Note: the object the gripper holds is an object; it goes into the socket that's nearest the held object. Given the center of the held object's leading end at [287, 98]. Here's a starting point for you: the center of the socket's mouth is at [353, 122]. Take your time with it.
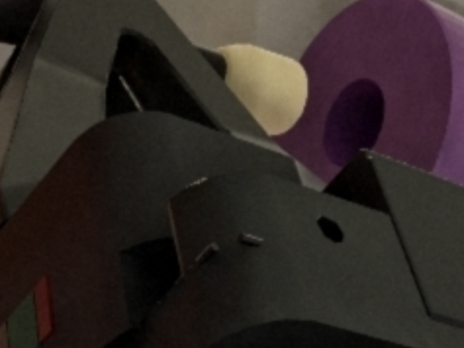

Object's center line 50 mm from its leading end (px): [22, 15]
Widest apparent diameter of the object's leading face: 77 px
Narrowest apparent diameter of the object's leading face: 47 px
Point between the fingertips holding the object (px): [78, 18]
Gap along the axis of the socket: 14.6 mm
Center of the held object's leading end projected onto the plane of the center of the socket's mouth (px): [353, 124]
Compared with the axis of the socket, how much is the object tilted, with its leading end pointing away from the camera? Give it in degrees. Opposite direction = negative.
5
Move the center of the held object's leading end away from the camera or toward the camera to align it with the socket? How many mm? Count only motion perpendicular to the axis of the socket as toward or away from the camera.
Away, 0.1 mm
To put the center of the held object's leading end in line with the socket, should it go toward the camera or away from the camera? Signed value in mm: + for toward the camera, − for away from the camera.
-0.1
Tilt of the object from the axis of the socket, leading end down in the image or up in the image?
Up
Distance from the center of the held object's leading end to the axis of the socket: 0.3 mm
